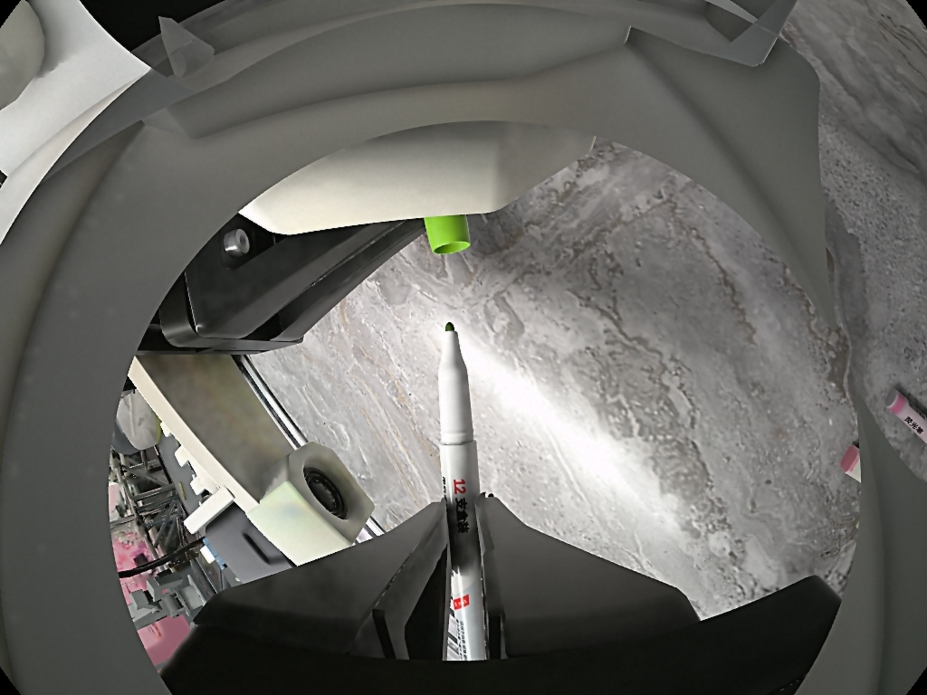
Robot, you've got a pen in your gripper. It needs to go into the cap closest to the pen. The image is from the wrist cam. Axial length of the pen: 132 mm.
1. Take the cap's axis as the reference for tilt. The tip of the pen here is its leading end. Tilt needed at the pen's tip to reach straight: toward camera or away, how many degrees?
Toward, 4°
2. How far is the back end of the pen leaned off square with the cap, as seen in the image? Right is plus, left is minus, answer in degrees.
-7°
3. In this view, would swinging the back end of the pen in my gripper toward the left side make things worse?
Yes
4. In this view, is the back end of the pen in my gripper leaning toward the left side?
Yes
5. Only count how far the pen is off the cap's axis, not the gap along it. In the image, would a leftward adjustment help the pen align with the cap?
No
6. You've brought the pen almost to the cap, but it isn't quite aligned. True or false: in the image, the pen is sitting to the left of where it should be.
True
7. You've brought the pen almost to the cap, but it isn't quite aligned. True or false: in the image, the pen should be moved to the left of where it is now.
False
